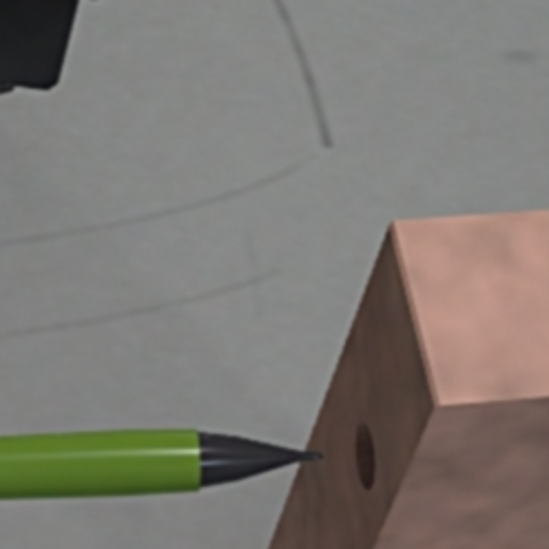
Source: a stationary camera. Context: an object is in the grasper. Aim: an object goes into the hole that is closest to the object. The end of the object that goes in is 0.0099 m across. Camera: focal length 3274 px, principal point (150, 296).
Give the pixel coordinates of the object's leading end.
(323, 455)
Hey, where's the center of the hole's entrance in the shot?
(365, 456)
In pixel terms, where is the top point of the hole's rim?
(362, 421)
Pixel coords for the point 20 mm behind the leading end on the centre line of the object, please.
(190, 460)
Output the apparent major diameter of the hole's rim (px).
69
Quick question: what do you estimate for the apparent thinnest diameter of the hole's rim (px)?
19
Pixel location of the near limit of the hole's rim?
(374, 455)
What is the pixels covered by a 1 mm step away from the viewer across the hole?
1.8
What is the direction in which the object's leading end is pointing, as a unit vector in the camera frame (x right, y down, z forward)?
[1.00, -0.04, 0.09]
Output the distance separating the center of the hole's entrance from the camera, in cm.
50.0 cm
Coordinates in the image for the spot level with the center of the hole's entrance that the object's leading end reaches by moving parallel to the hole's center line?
(378, 450)
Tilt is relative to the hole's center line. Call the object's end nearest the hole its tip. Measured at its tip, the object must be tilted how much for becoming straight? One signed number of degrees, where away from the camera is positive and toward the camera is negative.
+7°
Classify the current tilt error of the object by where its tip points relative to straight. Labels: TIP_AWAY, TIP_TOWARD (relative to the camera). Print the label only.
TIP_TOWARD
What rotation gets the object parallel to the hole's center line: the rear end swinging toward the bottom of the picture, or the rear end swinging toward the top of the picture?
Down
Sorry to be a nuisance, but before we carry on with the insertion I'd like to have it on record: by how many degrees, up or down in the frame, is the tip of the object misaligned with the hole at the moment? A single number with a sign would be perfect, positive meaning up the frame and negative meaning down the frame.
-3°
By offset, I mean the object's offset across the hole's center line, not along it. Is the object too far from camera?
No
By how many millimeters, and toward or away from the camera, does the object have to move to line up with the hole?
7.3 mm away from the camera.
